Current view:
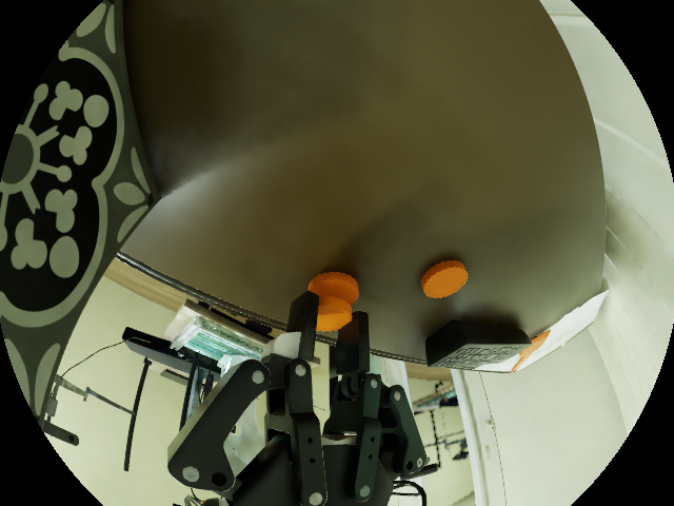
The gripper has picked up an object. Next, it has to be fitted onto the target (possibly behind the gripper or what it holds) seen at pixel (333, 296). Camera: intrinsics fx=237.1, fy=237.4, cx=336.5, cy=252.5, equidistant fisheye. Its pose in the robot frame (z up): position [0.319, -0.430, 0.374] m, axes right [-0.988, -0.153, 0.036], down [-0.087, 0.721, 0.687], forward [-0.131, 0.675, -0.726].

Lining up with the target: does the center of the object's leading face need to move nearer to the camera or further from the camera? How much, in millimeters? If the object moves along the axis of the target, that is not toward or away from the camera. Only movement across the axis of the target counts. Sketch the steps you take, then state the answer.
Leading end at (325, 310), target at (333, 296)
Gap along the axis ≈ 9.3 mm
Pushed straight on, it lands at (324, 298)
Its miss has a component of 1.6 px further from the camera
Scale that way ≈ 0.93 px/mm
Offset = 1.6 / 0.93 = 1.7 mm
Final answer: Nearer, 1.7 mm
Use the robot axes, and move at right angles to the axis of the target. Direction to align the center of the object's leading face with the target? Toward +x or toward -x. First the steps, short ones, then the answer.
Move to the right ≈ 5.3 mm, along [-0.99, -0.14, 0.00]
Move further from the camera ≈ -1.7 mm, along [-0.14, 0.99, 0.00]
x: 5.3 × -0.99 + -1.7 × -0.14 = -5.0 mm
Final answer: -x
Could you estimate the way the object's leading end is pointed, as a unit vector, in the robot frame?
[-0.01, -0.02, -1.00]
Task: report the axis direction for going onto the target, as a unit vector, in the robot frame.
[0.00, 0.00, -1.00]
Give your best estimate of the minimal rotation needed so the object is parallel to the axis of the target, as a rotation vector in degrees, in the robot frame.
[1, 0, 0]
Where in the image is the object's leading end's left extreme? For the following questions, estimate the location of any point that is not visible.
(298, 310)
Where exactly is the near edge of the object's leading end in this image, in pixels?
(324, 295)
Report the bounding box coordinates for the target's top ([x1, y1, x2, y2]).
[307, 279, 358, 310]
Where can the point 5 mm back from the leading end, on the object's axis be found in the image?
(325, 317)
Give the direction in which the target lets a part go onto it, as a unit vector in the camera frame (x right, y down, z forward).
[-0.04, -0.69, 0.73]
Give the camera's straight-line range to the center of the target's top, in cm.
14.9 cm
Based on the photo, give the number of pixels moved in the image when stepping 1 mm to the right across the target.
1.6
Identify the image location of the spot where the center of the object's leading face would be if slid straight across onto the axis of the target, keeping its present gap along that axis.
(333, 308)
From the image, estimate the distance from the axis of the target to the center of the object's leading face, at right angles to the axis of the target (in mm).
5.6 mm
